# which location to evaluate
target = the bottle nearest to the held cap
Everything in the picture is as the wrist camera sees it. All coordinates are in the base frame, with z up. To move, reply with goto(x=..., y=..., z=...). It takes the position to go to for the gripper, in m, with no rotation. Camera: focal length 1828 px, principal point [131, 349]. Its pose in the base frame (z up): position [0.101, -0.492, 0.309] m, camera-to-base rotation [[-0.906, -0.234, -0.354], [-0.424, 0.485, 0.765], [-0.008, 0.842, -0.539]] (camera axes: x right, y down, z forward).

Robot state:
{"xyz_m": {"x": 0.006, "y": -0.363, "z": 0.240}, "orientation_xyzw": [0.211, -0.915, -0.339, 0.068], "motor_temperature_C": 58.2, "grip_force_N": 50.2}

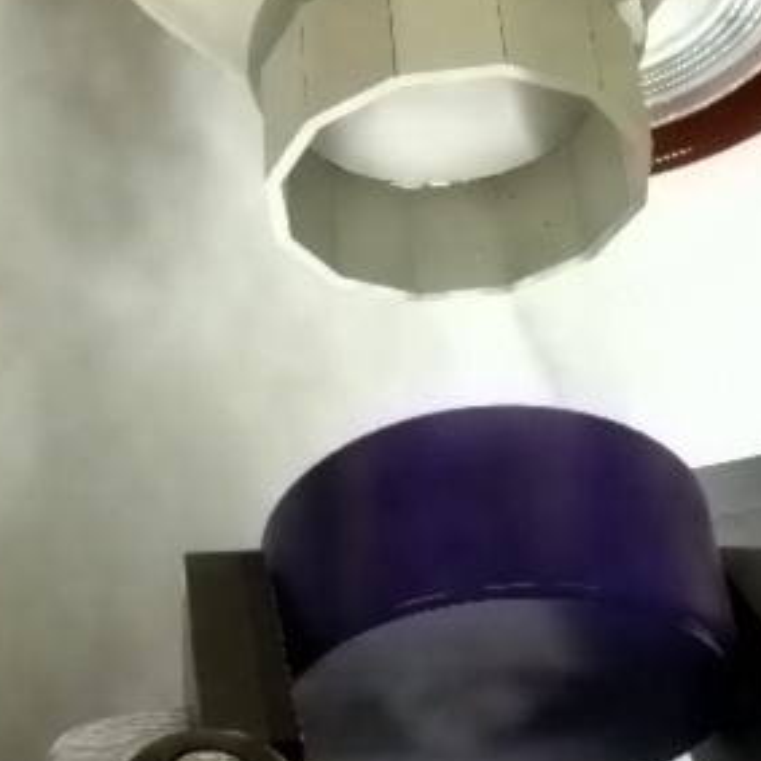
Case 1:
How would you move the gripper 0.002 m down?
goto(x=0.006, y=-0.363, z=0.238)
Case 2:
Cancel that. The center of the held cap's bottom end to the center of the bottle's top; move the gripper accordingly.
goto(x=0.012, y=-0.373, z=0.210)
